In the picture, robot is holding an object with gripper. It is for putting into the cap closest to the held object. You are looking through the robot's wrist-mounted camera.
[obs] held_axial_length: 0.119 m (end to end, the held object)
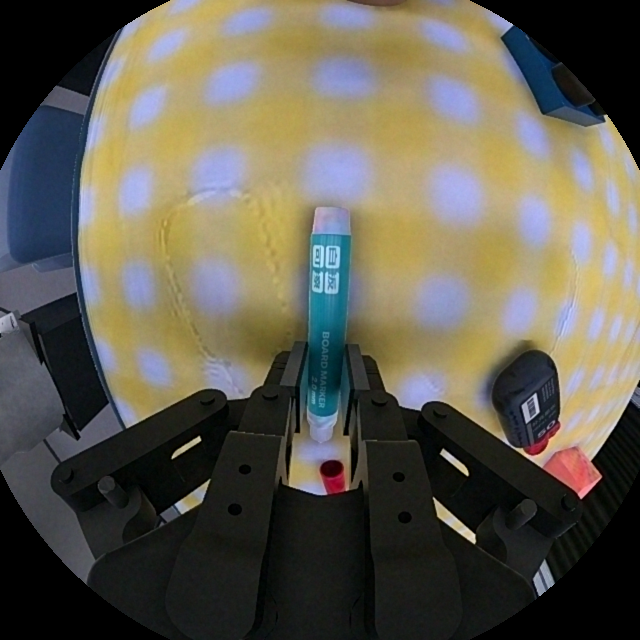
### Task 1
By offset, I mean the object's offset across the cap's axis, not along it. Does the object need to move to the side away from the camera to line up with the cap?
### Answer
Yes
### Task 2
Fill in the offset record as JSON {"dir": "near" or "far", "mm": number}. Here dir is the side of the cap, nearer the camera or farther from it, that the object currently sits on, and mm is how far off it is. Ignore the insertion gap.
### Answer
{"dir": "near", "mm": 2.2}
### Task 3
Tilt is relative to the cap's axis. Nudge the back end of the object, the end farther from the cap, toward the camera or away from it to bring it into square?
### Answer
Away from it
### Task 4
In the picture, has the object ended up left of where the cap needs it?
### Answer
Yes
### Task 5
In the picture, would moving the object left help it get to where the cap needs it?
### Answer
No
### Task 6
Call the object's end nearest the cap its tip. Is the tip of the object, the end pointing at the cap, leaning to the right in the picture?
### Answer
No
